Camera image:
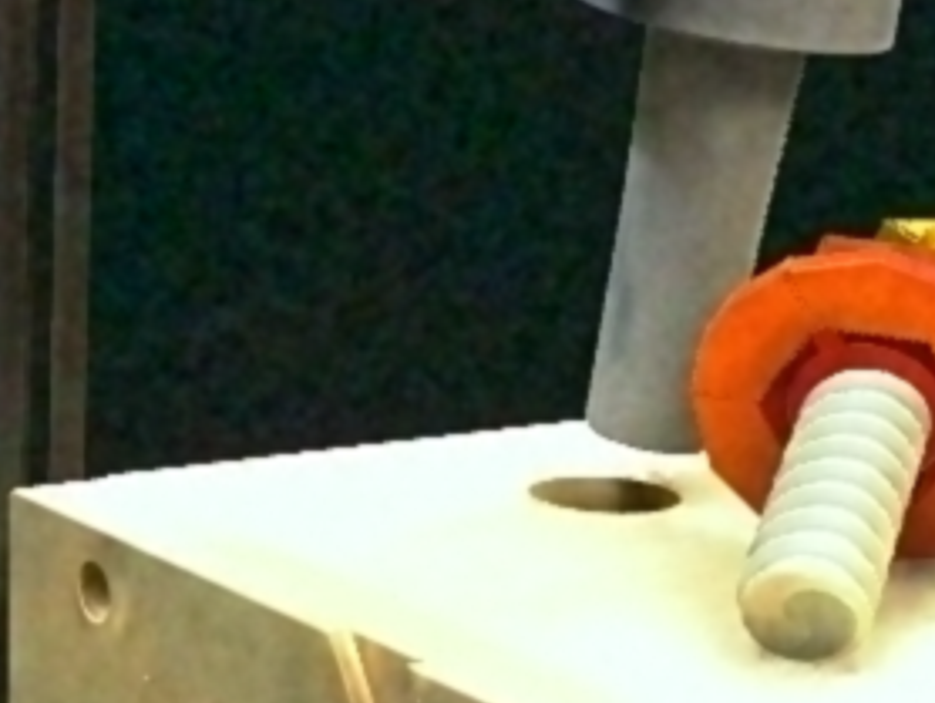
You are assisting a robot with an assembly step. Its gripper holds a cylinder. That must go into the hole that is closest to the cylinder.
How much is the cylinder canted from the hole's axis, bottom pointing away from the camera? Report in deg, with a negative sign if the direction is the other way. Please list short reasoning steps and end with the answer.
If it were straight, the cylinder would be seen about 78° from end-on
It's seen about 73° from end-on
Its top leans 78 - 73 = 5° toward the camera, so its bottom points away from the camera
Answer: 5

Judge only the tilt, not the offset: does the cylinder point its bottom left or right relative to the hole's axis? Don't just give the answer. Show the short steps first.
Bottom at (649, 433)
30 mm back along its center line: (702, 162)
If it were straight, that would be at (668, 154)
The difference has a component of 34.8 px right
At about 9.69 px/mm, that's 34.8 / 9.69 = 3.6 mm
Its top leans asin(3.6 / 30) = 7° that way, so its bottom points left
Answer: left

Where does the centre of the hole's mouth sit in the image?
(604, 494)

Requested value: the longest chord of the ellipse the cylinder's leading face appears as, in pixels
132 px

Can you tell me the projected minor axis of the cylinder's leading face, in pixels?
38 px

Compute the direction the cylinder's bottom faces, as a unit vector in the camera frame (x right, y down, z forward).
[-0.14, 0.95, 0.29]

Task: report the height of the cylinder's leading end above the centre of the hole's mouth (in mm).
6.1 mm

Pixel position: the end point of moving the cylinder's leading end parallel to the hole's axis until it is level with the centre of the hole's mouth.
(645, 488)
